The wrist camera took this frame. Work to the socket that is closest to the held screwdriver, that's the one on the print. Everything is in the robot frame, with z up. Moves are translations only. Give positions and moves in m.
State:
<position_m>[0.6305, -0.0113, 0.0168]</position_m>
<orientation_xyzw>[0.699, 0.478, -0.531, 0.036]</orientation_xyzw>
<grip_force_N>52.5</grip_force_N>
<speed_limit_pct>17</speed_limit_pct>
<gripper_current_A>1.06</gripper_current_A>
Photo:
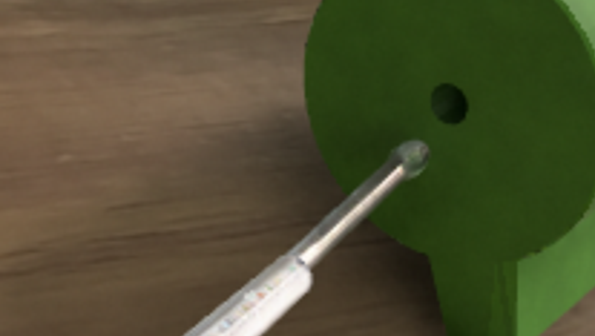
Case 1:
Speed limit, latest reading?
17%
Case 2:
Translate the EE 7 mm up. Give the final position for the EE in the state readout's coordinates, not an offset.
[0.6305, -0.0113, 0.0238]
